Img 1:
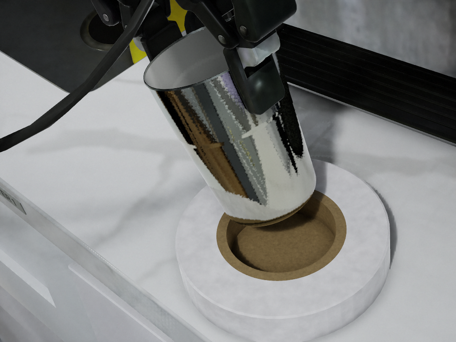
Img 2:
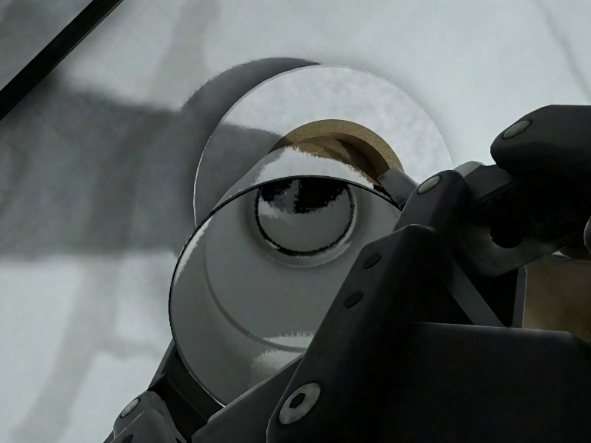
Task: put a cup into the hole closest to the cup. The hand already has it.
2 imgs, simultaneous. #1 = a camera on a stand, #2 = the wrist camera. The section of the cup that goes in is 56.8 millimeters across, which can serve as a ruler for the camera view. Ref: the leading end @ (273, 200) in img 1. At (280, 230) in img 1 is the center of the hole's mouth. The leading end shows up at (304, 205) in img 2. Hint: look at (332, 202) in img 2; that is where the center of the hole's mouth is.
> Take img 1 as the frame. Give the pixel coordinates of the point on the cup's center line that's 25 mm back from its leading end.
(257, 165)
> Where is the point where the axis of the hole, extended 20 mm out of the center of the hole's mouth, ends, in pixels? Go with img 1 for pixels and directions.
(277, 205)
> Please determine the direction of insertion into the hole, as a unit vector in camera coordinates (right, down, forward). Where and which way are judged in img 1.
[0.13, 0.71, 0.69]
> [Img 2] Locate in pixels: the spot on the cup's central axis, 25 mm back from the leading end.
(305, 224)
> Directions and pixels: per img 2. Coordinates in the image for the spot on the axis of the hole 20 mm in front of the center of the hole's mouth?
(346, 203)
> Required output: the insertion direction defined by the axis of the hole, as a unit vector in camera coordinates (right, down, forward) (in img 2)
[-0.21, -0.06, 0.98]
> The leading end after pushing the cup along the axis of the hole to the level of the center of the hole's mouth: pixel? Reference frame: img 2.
(299, 205)
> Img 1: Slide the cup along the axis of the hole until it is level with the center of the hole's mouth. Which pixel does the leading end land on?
(275, 211)
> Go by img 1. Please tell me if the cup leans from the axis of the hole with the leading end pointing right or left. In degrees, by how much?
14.8° right
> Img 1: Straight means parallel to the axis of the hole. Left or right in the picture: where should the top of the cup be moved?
Right
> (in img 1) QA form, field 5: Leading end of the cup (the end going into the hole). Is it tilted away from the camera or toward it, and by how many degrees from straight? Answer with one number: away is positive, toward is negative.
-11.6°
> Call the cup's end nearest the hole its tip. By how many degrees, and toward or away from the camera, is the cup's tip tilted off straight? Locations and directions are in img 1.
11.6 degrees, toward the camera.
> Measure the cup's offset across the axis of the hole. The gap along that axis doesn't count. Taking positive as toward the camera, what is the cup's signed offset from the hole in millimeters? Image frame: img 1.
-15 mm
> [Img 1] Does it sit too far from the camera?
Yes.
